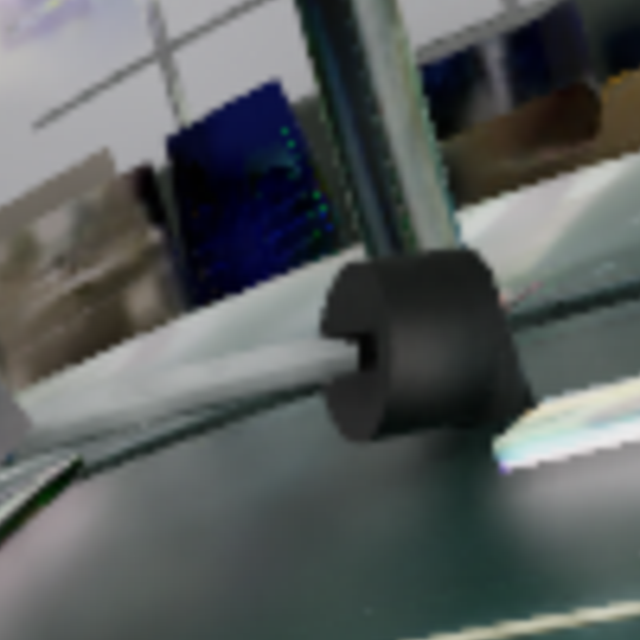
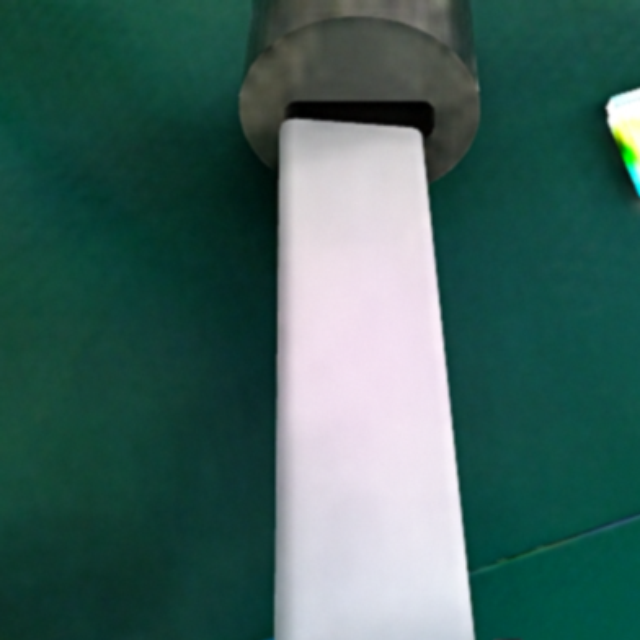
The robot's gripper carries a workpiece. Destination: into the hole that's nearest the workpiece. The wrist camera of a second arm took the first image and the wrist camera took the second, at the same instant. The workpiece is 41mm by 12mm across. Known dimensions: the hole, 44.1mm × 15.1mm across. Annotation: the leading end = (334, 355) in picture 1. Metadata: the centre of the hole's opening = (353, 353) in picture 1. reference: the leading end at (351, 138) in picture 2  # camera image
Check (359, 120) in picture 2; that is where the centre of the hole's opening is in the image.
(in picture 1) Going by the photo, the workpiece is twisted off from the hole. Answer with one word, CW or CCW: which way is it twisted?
CW

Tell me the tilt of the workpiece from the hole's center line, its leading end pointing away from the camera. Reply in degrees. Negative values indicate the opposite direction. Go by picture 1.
3

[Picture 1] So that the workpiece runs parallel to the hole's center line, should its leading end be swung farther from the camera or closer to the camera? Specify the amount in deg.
Closer, 3°
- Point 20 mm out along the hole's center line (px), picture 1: (308, 361)
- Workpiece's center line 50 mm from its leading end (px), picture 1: (224, 380)
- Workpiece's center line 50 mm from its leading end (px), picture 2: (357, 281)
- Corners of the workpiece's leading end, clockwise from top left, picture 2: (280, 117), (424, 128), (416, 157), (278, 147)
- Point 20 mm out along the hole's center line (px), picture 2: (358, 171)
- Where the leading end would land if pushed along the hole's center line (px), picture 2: (351, 119)
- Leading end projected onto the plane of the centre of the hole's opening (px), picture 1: (350, 352)

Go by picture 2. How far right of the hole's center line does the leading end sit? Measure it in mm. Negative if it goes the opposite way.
-2.4

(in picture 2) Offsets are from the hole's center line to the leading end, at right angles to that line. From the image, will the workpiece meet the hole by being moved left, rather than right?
No
